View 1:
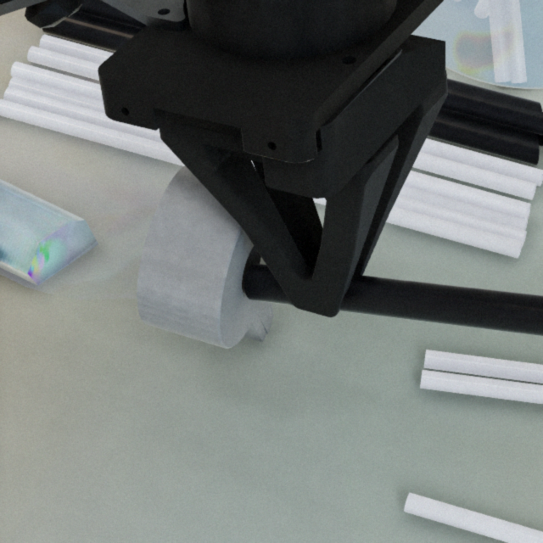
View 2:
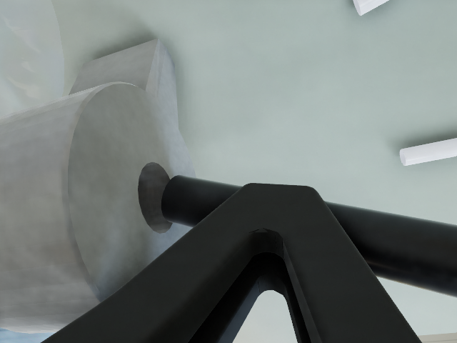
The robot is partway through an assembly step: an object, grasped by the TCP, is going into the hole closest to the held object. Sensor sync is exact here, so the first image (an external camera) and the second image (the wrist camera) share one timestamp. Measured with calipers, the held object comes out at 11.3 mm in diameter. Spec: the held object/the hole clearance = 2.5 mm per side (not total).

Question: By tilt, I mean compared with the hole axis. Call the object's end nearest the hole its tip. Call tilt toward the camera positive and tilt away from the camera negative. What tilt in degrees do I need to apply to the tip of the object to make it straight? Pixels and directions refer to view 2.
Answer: +10°
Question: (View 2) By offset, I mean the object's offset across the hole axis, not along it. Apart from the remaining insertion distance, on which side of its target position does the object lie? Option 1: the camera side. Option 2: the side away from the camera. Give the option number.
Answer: 2
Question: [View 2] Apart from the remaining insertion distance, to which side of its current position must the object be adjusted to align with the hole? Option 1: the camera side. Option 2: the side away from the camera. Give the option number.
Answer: 1
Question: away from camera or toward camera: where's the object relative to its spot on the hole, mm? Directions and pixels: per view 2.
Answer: away from camera, 3.9 mm
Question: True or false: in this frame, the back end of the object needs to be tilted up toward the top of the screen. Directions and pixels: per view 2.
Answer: True
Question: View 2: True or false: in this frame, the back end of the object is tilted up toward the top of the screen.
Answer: False
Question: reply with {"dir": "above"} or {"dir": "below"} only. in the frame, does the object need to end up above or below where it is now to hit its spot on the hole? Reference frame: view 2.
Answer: {"dir": "above"}
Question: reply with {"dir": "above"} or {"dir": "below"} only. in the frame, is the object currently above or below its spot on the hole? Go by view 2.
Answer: {"dir": "below"}
